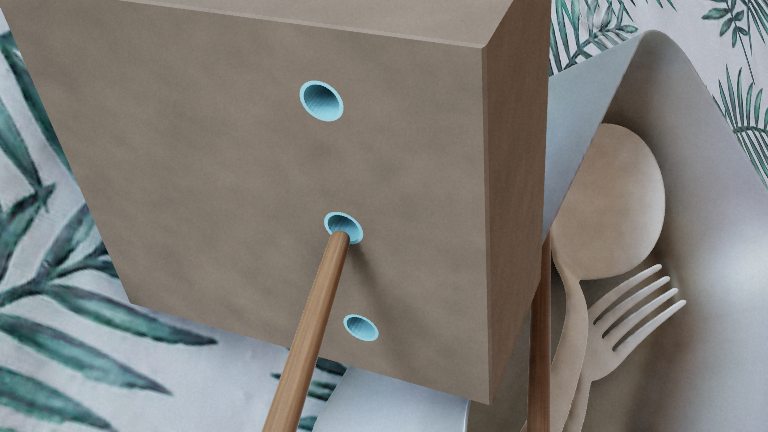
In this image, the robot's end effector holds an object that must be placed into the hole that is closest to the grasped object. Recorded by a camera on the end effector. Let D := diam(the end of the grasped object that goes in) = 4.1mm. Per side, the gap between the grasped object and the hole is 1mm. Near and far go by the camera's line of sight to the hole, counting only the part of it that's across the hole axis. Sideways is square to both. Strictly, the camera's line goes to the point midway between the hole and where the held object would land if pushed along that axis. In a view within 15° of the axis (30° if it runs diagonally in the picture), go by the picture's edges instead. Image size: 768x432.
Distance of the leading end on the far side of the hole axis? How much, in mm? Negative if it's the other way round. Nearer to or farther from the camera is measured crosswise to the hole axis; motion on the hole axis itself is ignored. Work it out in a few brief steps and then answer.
Leading end at (341, 234), hole at (343, 228)
Gap along the axis ≈ 1.1 mm
Pushed straight in, it lands at (344, 230)
Its miss has a component of 1.3 px farther from the camera
Scale that way ≈ 3.6 px/mm
Offset = 1.3 / 3.6 = 0.4 mm
Final answer: 0.4
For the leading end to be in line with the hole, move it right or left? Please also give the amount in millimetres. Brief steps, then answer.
Leading end at (341, 234), hole at (343, 228)
Gap along the axis ≈ 1.1 mm
Pushed straight in, it lands at (344, 230)
Its miss has a component of 1.9 px right
Scale that way ≈ 5.72 px/mm
Offset = 1.9 / 5.72 = 0.3 mm
Final answer: Left, 0.3 mm
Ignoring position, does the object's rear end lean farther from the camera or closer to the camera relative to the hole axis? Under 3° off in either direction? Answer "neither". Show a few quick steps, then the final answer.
If it were straight, the object would be seen about 51° from end-on
It's seen about 53° from end-on
Its rear end leans 53 - 51 = 2° farther from the camera, so its leading end points closer to the camera
Final answer: neither
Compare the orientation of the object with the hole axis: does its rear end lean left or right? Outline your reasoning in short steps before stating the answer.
Leading end at (341, 234)
30 mm back along its center line: (293, 385)
If it were straight, that would be at (258, 365)
The difference has a component of 40.4 px right
At about 6.59 px/mm, that's 40.4 / 6.59 = 6.1 mm
Its rear end leans asin(6.1 / 30) = 12° that way, so its leading end points left
Final answer: Right
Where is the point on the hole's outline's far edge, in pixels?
(337, 237)
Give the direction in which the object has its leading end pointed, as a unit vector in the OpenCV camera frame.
[0.21, -0.75, 0.62]
